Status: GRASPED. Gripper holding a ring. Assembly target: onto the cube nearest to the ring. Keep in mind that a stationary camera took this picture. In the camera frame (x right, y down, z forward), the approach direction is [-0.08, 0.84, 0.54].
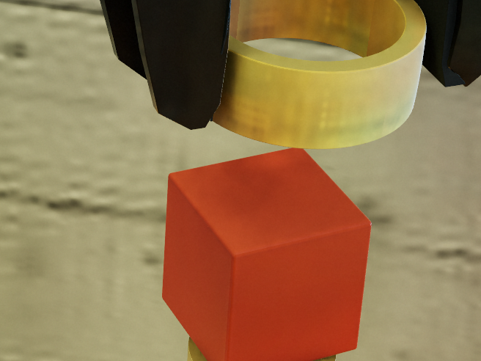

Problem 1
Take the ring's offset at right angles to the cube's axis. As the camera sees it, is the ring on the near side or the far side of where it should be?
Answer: the near side
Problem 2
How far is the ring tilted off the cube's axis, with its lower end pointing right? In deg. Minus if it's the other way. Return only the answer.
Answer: -1.2
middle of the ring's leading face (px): [298, 85]
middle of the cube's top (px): [269, 196]
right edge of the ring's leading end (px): [414, 99]
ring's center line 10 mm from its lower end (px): [304, 35]
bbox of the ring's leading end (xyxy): [181, 28, 414, 149]
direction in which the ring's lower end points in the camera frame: [-0.11, 0.83, 0.55]
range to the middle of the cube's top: 32.7 cm
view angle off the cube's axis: 56.5°
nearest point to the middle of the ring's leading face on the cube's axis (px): [282, 51]
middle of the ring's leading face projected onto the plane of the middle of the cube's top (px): [283, 233]
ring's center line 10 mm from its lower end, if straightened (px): [303, 35]
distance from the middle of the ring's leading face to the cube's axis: 12 mm
